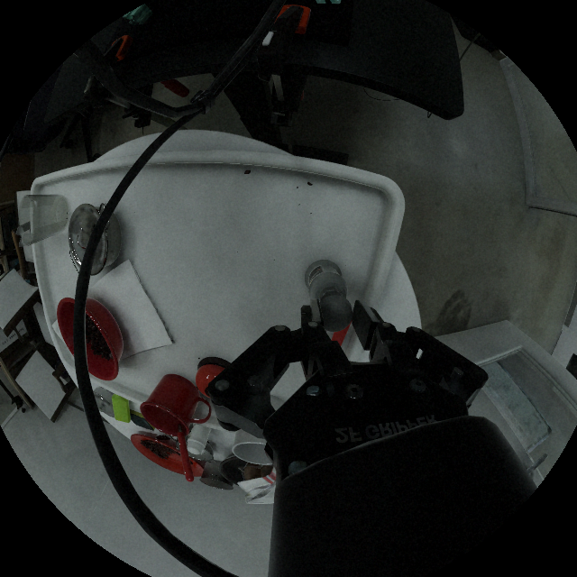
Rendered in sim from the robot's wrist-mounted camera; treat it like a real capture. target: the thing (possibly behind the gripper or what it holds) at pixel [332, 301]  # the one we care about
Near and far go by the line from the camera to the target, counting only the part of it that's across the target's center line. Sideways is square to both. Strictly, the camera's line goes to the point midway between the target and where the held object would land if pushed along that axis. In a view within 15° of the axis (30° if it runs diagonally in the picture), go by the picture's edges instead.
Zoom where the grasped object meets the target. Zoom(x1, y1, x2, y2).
zoom(280, 260, 380, 360)
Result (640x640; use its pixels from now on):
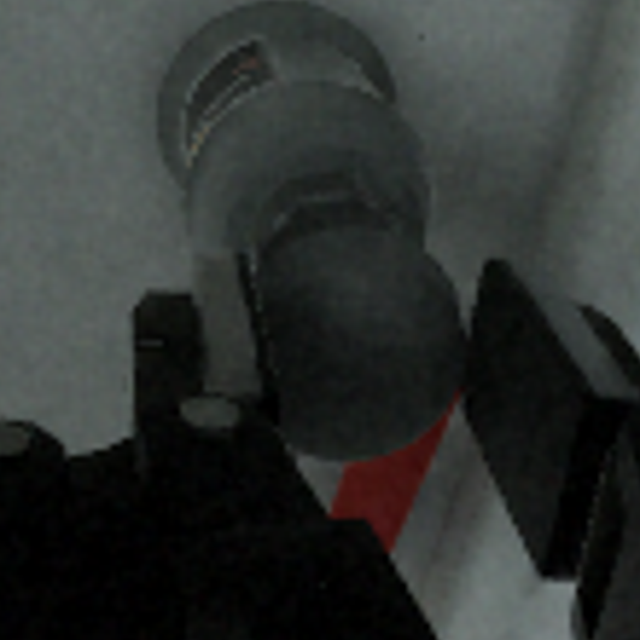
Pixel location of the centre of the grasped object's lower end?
(344, 336)
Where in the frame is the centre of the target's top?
(333, 265)
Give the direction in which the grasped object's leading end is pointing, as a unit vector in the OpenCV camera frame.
[0.02, -0.37, 0.93]
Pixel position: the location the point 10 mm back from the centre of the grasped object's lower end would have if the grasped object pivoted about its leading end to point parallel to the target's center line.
(358, 374)
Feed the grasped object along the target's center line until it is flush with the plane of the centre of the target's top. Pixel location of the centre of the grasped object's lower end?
(318, 259)
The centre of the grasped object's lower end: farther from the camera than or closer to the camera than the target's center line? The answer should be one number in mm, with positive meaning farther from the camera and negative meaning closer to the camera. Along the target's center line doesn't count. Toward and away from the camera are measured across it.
-2
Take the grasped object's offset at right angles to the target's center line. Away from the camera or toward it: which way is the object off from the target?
toward
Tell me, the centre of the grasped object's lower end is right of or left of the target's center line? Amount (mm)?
left, 2 mm
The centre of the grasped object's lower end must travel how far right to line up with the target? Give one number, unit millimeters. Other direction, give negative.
2
